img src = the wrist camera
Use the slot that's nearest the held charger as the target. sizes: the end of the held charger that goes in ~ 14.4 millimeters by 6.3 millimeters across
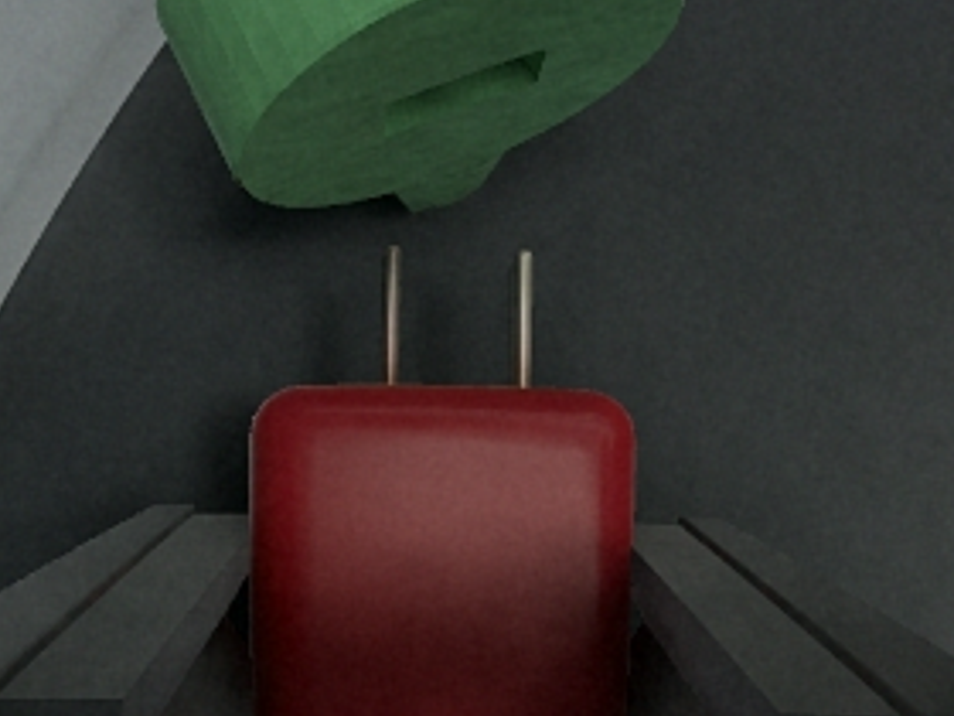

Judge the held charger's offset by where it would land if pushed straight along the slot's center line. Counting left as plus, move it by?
-7.6 mm
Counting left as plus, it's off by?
7.6 mm
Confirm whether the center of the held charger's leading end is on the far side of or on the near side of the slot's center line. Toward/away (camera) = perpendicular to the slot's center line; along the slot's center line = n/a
far side
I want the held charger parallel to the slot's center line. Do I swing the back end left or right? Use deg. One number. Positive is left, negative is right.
-24
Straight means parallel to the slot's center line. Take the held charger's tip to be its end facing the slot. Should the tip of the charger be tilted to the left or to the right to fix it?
The tip should be tilted to the left.
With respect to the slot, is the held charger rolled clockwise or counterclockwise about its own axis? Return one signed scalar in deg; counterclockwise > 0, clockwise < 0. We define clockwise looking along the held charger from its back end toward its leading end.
-1
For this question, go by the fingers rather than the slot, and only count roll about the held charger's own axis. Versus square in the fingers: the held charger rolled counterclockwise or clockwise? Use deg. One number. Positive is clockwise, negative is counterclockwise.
3
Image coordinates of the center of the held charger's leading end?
(456, 253)
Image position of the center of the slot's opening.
(464, 92)
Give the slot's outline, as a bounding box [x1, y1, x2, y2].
[383, 48, 547, 137]
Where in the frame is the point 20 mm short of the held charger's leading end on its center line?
(454, 450)
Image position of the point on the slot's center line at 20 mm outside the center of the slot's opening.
(557, 277)
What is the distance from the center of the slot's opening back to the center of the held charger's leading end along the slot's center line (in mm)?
11.9
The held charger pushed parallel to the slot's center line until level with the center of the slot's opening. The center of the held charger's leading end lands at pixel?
(407, 153)
